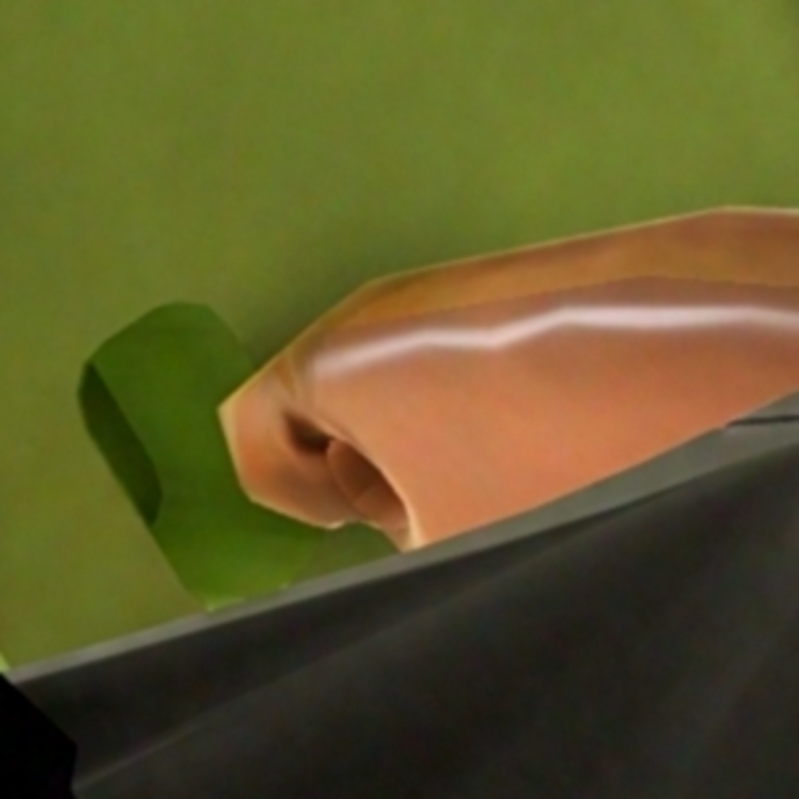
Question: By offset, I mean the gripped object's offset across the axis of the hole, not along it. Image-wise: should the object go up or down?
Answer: Down

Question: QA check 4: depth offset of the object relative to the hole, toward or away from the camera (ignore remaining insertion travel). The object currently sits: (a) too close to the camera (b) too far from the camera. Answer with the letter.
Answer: b

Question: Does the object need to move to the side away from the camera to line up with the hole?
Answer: No
